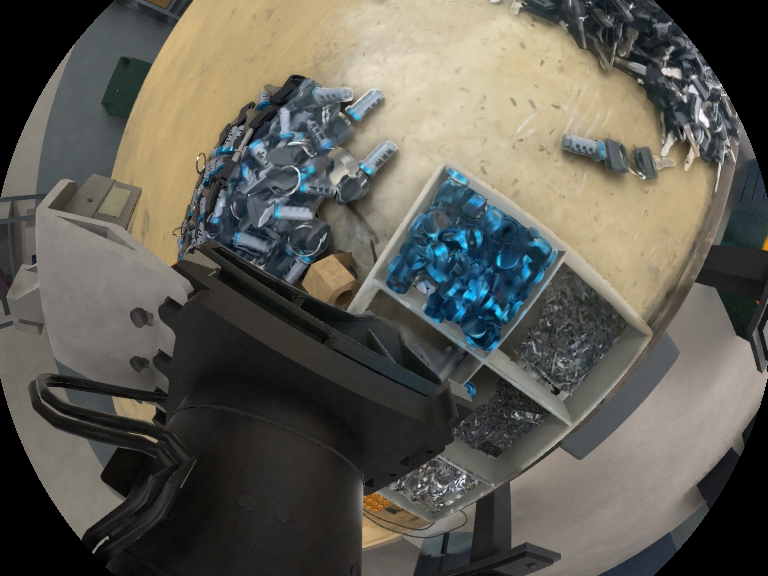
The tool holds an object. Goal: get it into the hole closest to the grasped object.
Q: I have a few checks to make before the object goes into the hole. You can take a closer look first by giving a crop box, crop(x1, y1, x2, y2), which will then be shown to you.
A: crop(310, 250, 410, 350)
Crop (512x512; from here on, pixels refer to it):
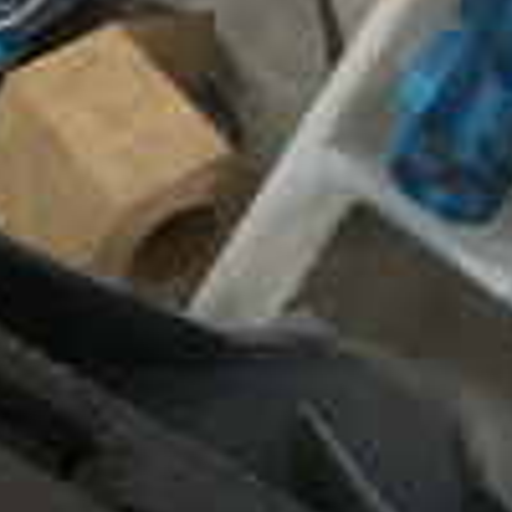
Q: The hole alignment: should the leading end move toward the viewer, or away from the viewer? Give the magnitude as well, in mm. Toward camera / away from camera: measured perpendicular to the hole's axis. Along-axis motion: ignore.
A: 2 mm away
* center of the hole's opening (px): [171, 247]
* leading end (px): [272, 339]
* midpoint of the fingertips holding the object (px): [318, 394]
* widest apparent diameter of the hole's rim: 114 px
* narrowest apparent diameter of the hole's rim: 52 px
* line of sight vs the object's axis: 71 degrees
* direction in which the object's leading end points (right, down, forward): [-0.66, -0.67, 0.35]
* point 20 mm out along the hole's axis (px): [265, 354]
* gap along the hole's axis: 20 mm
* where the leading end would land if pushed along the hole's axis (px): [177, 232]
